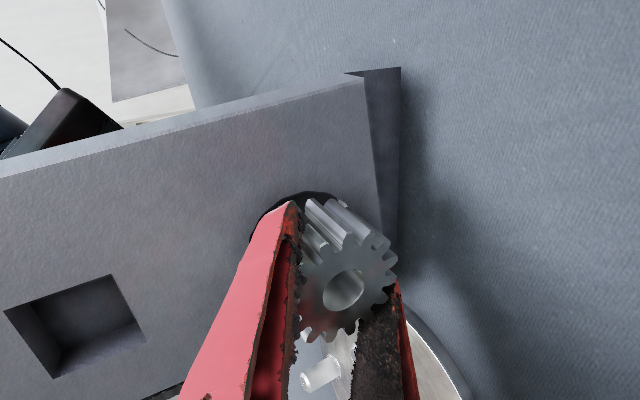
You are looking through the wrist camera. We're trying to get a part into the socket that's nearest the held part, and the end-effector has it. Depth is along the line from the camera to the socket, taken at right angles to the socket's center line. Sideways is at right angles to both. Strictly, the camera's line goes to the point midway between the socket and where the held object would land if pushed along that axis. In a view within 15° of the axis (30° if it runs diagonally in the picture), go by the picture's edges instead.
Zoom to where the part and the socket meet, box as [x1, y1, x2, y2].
[200, 140, 420, 360]
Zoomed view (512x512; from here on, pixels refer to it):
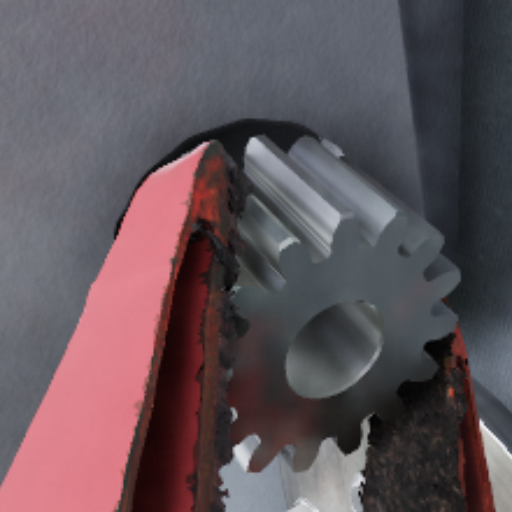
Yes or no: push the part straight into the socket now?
No. Swing the part's back end 4 degrees left and 6 degrees closer to the camera, pivoting on its leading end. Then push it straight in.
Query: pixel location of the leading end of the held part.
[253, 255]
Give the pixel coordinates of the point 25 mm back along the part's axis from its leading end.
[335, 349]
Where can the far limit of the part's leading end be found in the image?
[306, 332]
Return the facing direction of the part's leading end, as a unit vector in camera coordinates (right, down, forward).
[-0.46, -0.40, 0.79]
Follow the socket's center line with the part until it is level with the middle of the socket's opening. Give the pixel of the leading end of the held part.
[245, 244]
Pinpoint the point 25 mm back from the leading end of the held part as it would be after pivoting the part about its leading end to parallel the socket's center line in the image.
[317, 345]
